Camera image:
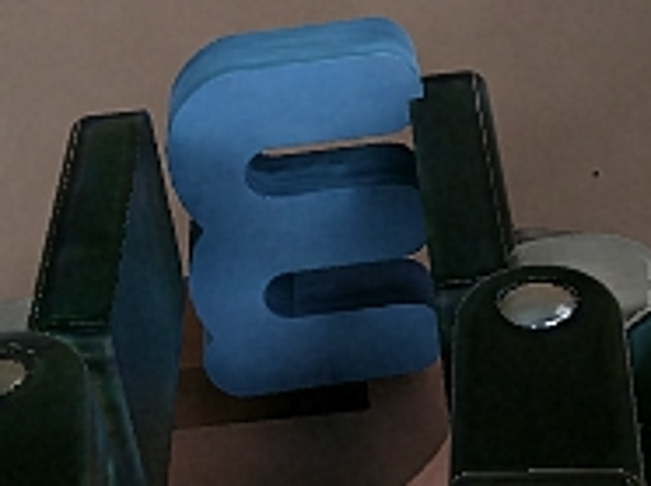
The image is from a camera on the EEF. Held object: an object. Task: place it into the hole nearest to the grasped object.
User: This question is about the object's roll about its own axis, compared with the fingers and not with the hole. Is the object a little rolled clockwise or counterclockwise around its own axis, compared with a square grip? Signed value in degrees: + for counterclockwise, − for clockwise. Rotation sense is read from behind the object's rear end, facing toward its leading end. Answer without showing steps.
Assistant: 1
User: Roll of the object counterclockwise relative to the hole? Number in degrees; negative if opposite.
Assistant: 1
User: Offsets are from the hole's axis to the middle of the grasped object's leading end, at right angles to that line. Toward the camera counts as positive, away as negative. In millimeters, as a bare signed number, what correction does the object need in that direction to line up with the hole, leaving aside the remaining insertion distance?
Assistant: 1.5
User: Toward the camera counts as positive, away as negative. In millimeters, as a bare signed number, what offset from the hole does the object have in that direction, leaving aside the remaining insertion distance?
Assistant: -1.5
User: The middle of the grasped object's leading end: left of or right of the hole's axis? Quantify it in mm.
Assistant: 9.1 mm right
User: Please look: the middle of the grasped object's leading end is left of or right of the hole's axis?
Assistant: right
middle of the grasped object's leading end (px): [325, 363]
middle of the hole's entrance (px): [239, 392]
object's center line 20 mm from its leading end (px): [305, 198]
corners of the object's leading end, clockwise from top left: [220, 352], [426, 328], [435, 376], [220, 401]
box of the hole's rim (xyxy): [108, 349, 369, 436]
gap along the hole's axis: 0.7 mm
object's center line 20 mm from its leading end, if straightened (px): [304, 199]
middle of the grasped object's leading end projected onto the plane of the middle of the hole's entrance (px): [326, 369]
